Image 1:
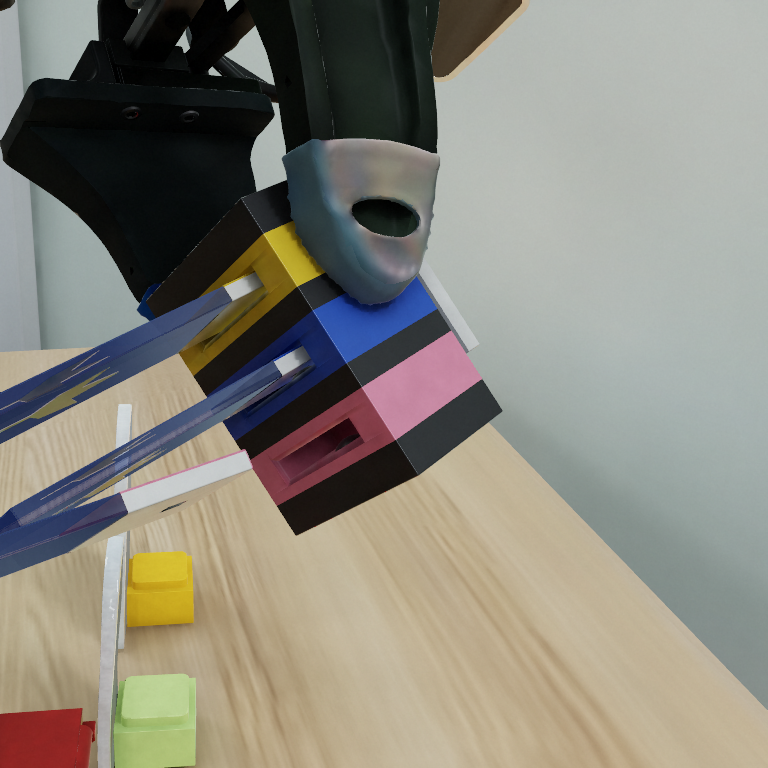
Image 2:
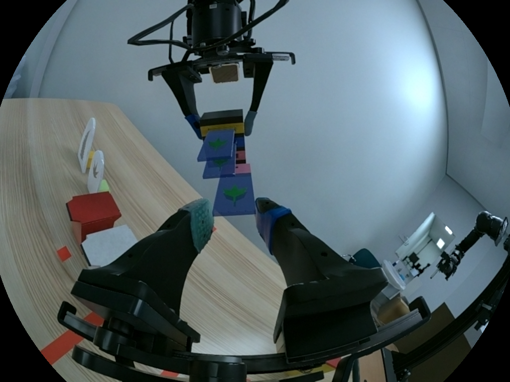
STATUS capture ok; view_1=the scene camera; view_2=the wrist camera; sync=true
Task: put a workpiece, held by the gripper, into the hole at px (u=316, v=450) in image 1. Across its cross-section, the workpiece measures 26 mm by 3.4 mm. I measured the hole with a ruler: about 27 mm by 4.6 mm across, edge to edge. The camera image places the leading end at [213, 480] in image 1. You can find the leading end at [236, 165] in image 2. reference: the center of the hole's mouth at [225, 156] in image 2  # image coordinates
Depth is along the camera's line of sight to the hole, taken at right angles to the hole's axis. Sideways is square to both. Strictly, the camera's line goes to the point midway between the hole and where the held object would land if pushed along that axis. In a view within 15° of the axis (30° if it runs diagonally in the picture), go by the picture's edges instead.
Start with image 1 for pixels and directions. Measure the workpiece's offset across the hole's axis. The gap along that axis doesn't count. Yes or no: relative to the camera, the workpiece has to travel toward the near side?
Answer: No
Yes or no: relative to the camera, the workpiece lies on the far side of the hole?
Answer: No
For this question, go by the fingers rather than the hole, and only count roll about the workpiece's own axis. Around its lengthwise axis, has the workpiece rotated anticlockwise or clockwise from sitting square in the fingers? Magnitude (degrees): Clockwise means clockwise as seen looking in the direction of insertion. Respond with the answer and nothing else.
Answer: anticlockwise, 0.3 degrees
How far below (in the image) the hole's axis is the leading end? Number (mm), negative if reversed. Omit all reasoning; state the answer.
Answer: -5.5
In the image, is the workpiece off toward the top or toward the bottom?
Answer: Top
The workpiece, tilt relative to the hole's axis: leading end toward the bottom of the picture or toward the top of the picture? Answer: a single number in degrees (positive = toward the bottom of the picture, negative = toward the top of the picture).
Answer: +11.1
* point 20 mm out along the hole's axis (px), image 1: [239, 501]
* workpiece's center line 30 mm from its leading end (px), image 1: [41, 542]
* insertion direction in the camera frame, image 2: [-0.06, -0.65, 0.76]
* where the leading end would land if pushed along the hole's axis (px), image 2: [237, 151]
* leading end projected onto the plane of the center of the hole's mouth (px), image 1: [334, 403]
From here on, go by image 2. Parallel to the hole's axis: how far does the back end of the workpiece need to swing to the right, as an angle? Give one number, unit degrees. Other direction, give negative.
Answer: +1.0
